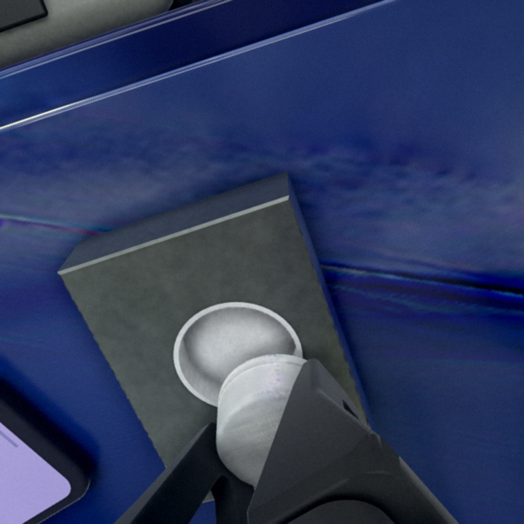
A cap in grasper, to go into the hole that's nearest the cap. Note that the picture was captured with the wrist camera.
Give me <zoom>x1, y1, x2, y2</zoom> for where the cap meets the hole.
<zoom>120, 204, 440, 524</zoom>
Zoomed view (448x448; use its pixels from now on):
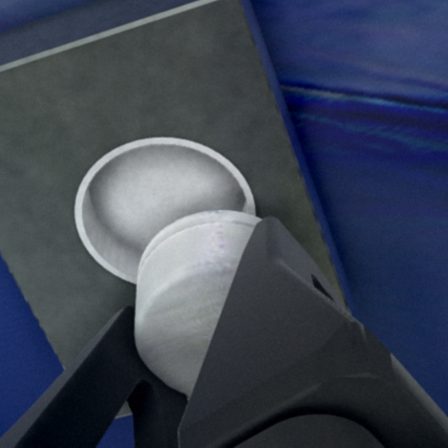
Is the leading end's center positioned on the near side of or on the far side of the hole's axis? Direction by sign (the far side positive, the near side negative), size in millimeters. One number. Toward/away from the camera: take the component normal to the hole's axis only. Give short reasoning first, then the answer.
Leading end at (219, 278), hole at (165, 216)
Gap along the axis ≈ 4.9 mm
Pushed straight in, it lands at (219, 262)
Its miss has a component of 43.6 px to the far side
Scale that way ≈ 4.29 px/mm
Offset = 43.6 / 4.29 = 10.2 mm
So: 10.2
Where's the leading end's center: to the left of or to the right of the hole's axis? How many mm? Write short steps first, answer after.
Leading end at (219, 278), hole at (165, 216)
Gap along the axis ≈ 4.9 mm
Pushed straight in, it lands at (219, 262)
Its miss has a component of 55.8 px right
Scale that way ≈ 5.21 px/mm
Offset = 55.8 / 5.21 = 10.7 mm
So: right, 10.7 mm
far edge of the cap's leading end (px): (215, 341)
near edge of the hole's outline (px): (166, 143)
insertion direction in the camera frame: [0.02, -0.43, 0.90]
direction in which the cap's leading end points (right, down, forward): [-0.01, -0.43, 0.90]
